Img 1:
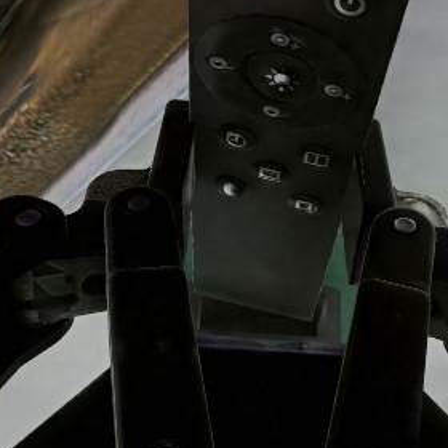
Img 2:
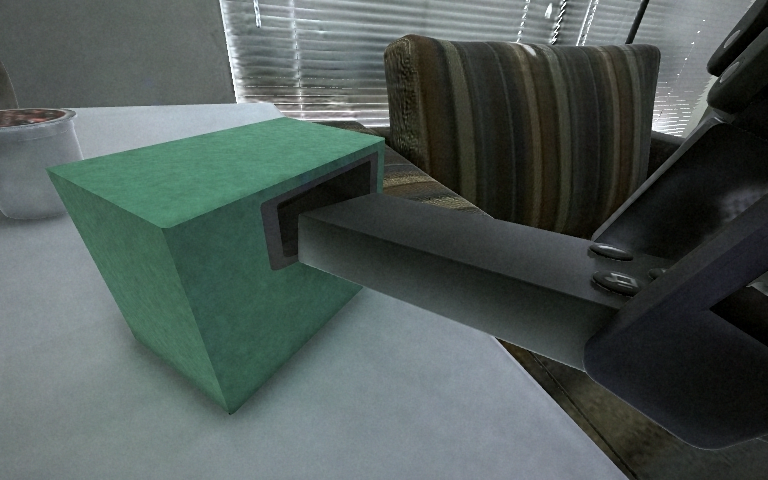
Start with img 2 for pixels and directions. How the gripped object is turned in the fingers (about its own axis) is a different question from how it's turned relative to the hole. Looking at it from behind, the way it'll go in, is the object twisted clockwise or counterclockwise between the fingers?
clockwise
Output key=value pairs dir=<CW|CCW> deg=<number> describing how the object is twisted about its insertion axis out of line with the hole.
dir=CW deg=11
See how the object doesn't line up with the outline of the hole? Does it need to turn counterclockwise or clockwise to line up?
counterclockwise
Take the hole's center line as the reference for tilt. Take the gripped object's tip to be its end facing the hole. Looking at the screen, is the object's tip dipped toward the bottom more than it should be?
Yes
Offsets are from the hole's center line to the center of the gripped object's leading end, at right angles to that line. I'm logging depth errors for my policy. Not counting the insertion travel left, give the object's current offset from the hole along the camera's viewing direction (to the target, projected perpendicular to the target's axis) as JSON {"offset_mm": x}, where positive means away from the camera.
{"offset_mm": 5.7}
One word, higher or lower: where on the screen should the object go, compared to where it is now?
higher
